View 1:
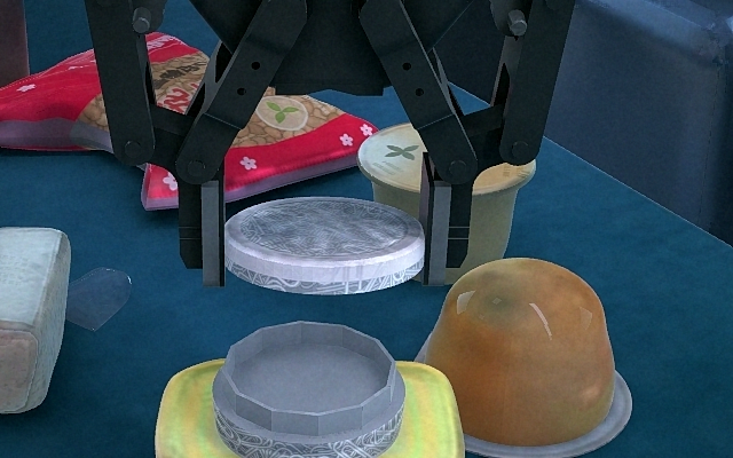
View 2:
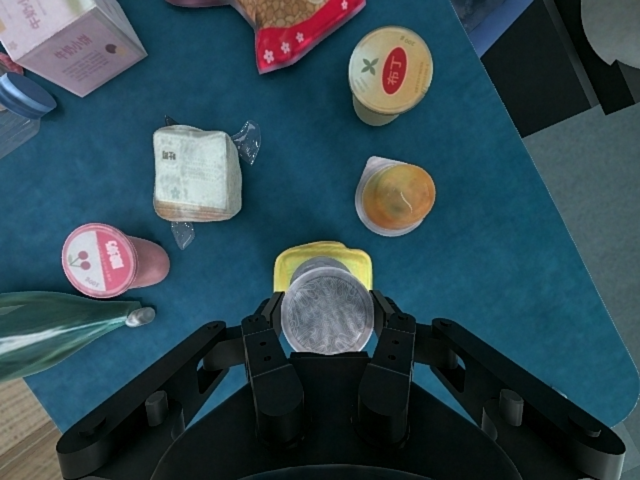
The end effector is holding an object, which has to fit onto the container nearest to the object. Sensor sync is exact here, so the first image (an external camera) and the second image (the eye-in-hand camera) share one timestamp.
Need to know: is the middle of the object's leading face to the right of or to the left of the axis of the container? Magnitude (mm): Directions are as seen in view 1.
right, 4.0 mm
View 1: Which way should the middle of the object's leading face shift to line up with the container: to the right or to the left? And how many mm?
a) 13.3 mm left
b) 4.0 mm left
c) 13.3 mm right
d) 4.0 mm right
b
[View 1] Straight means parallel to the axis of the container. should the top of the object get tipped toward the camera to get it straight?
yes
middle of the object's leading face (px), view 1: [323, 257]
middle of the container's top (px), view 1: [309, 365]
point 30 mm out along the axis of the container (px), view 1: [310, 284]
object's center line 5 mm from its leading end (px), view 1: [324, 242]
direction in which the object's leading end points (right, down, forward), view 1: [-0.02, 0.94, 0.33]
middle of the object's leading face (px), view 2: [327, 311]
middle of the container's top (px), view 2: [322, 292]
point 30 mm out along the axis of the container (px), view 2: [321, 306]
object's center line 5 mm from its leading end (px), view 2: [327, 313]
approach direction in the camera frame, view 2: [0.02, -0.08, 1.00]
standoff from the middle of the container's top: 39.5 mm
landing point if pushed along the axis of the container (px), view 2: [326, 292]
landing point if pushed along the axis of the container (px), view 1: [322, 365]
